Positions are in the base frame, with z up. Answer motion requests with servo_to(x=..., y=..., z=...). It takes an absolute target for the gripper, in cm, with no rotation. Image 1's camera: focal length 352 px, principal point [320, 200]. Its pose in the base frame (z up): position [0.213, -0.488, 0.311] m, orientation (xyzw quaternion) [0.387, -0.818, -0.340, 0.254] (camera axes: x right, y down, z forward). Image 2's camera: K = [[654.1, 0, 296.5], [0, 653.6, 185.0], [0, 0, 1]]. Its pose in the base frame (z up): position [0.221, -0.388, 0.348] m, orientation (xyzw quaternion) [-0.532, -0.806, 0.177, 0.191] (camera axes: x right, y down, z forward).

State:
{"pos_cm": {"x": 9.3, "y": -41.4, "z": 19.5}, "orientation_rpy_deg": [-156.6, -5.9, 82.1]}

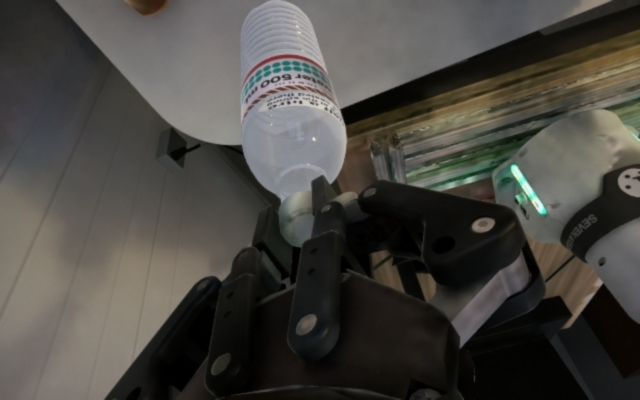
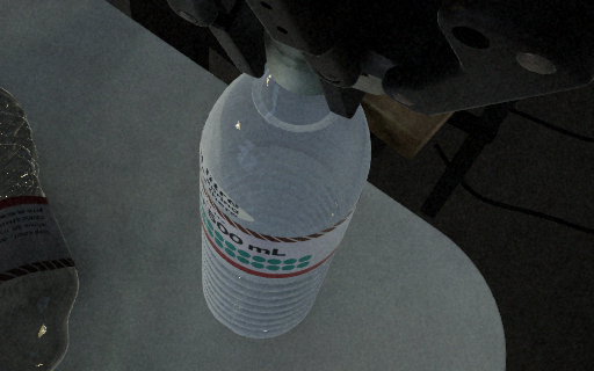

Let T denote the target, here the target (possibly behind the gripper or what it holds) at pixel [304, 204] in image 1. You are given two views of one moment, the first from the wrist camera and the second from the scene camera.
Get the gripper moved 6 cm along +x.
servo_to(x=15.3, y=-41.4, z=19.5)

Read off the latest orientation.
[-156.6, -5.9, 82.1]

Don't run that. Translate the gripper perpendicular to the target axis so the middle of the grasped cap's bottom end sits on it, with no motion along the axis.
servo_to(x=9.4, y=-41.5, z=19.5)
